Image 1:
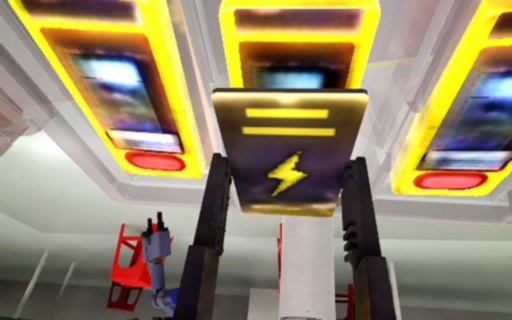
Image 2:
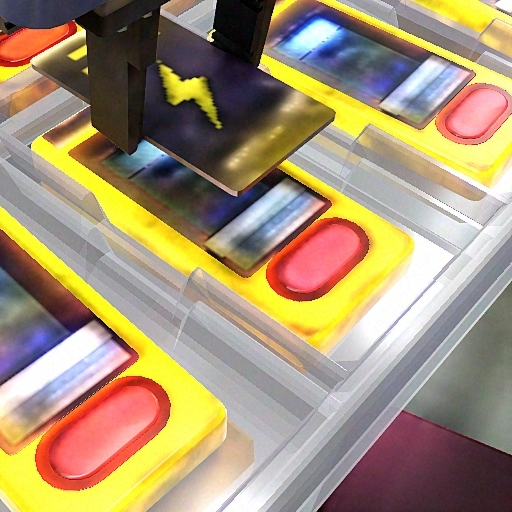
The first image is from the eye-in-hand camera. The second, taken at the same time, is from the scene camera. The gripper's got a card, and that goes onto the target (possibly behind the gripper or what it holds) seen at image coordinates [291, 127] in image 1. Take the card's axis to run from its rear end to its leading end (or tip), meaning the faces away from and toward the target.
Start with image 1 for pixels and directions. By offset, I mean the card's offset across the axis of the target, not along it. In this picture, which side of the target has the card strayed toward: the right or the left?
It has strayed toward the left.
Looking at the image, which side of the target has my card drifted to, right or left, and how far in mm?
Left, 1.0 mm
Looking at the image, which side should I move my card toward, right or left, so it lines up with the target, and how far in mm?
Right, 1.0 mm
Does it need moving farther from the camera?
Yes.
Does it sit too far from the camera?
No.
